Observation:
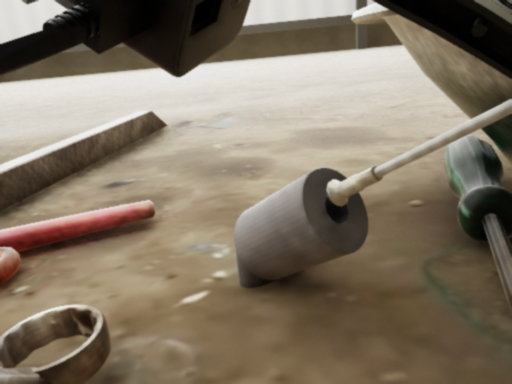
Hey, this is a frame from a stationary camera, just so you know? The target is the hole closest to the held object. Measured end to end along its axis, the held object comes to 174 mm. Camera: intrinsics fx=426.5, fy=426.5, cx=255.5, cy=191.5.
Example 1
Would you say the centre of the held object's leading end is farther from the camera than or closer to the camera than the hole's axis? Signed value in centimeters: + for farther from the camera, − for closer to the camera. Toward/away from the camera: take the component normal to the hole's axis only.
-0.05

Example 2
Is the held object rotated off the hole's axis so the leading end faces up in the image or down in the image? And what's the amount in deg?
0°

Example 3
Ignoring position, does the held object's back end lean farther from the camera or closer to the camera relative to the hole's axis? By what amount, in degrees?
1° farther

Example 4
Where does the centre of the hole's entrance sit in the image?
(337, 208)

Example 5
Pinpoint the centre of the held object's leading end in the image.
(333, 194)

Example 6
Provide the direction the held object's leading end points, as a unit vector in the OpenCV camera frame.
[-0.58, 0.36, 0.73]

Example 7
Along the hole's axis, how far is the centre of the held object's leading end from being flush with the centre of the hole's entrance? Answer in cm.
0.17 cm

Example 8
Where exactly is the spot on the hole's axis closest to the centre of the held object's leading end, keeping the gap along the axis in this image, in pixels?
(340, 207)

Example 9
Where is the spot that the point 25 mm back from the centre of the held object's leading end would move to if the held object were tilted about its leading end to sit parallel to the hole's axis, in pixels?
(394, 163)

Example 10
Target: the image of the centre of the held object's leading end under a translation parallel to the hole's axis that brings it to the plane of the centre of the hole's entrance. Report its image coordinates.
(329, 196)
